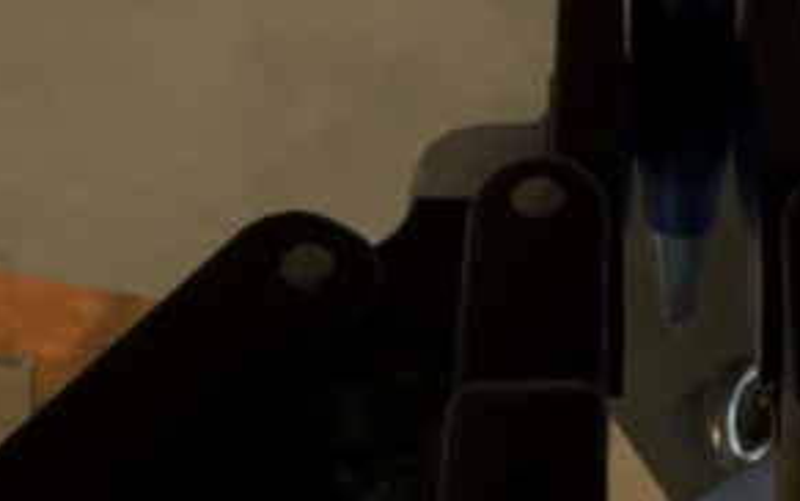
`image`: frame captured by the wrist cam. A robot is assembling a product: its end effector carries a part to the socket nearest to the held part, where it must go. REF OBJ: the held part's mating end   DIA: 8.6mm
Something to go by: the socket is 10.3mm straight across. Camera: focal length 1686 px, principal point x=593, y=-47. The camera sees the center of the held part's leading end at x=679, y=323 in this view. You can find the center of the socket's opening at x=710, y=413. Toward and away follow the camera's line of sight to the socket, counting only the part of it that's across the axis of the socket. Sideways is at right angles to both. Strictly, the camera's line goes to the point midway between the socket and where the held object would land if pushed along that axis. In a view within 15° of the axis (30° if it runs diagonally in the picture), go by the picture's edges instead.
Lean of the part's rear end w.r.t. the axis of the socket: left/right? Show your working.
Leading end at x=679, y=323
30 mm back along its center line: x=682, y=97
If it were straight, that would be at x=560, y=139
The difference has a component of 125.0 px right
At about 9.52 px/mm, that's 125.0 / 9.52 = 13.1 mm
Its rear end leans asin(13.1 / 30) = 26° that way, so its leading end points left
Final answer: Right

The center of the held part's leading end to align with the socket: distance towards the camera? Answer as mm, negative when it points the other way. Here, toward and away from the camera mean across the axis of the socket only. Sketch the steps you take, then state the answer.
Leading end at x=679, y=323, socket at x=710, y=413
Gap along the axis ≈ 7.8 mm
Pushed straight in, it lands at x=707, y=366
Its miss has a component of 40.2 px farther from the camera
Scale that way ≈ 6.29 px/mm
Offset = 40.2 / 6.29 = 6.4 mm
Final answer: 6.4

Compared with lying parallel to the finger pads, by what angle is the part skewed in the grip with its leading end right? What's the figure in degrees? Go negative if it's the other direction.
0
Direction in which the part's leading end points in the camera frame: [0.01, 0.89, 0.45]
